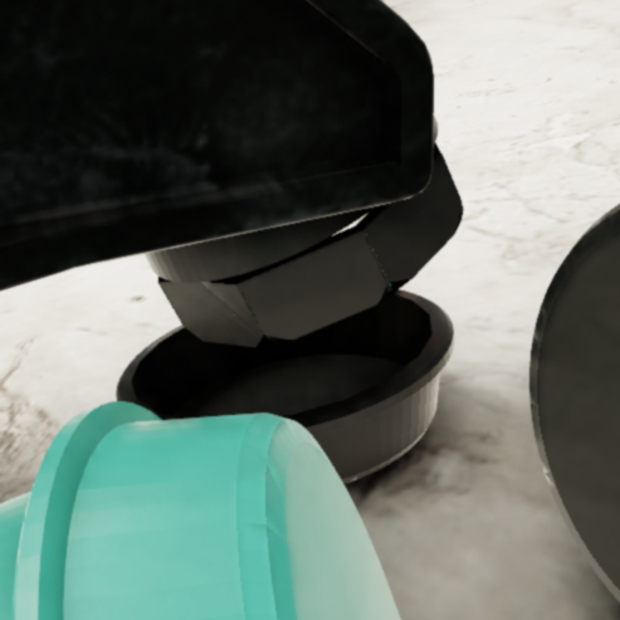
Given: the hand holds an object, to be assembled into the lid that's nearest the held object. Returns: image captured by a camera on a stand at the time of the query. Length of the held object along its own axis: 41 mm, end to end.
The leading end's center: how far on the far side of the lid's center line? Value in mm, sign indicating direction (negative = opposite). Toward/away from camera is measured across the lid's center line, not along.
-1

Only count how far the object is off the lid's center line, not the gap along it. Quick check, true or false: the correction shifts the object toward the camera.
False

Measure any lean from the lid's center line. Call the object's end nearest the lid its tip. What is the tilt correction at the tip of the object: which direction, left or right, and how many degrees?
Left, 14°

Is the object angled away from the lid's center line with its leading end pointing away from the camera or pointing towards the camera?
Away

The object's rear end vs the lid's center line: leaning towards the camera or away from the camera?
Towards
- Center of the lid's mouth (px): (276, 349)
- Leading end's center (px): (319, 256)
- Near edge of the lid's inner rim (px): (286, 416)
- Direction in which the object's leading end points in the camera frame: [0.50, 0.77, 0.41]
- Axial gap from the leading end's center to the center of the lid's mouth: 10 mm
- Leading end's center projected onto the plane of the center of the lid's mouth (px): (336, 341)
